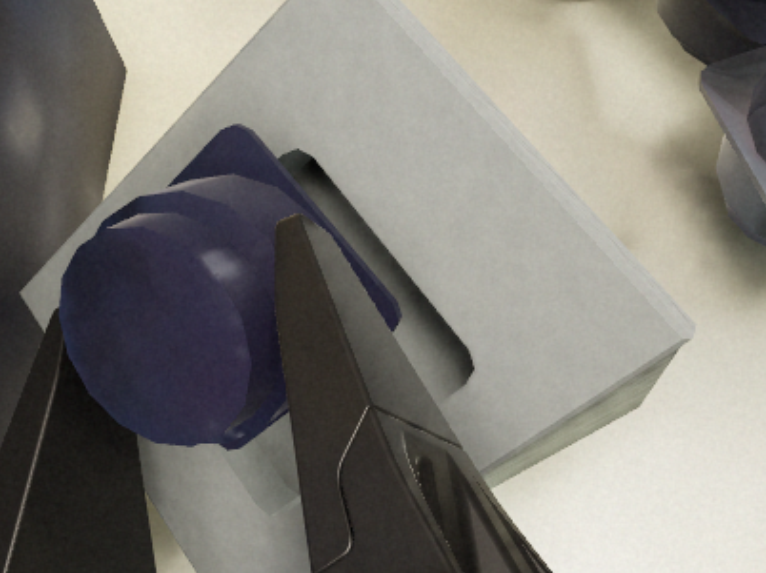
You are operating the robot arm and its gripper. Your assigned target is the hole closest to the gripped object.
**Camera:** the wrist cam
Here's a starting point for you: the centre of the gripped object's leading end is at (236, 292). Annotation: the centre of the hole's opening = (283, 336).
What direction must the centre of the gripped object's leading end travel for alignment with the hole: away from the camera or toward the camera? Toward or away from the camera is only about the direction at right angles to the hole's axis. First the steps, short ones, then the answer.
Leading end at (236, 292), hole at (283, 336)
Gap along the axis ≈ 4.8 mm
Pushed straight in, it lands at (249, 289)
Its miss has a component of 22.4 px away from the camera
Scale that way ≈ 5.05 px/mm
Offset = 22.4 / 5.05 = 4.4 mm
Answer: toward
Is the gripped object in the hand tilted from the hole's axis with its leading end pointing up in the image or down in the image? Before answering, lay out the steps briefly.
Leading end at (236, 292)
20 mm back along its center line: (179, 321)
If it were straight, that would be at (174, 303)
The difference has a component of 19.5 px down in the image
At about 6.51 px/mm, that's 19.5 / 6.51 = 3.0 mm
Its rear end leans asin(3.0 / 20) = 9° that way, so its leading end points up in the image
Answer: up
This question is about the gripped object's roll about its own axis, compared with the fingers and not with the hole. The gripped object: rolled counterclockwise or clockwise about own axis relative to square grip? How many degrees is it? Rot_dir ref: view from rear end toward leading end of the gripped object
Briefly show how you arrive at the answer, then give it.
Across its leading end, its midline runs from (160, 198) to (315, 390)
Square in the fingers, that would run from (190, 176) to (282, 406)
So it's rolled about 20° counterclockwise
Answer: counterclockwise, 20 deg
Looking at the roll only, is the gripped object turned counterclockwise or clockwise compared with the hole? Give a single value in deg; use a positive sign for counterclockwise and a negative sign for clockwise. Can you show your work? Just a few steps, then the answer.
Across its leading end, its midline runs from (160, 198) to (315, 390)
Matched to the hole, that would run from (159, 199) to (317, 389)
So it's rolled about 1° clockwise
Answer: -1
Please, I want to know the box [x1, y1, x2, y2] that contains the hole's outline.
[124, 138, 485, 524]
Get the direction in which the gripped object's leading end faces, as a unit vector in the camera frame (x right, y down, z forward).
[0.49, -0.20, 0.85]
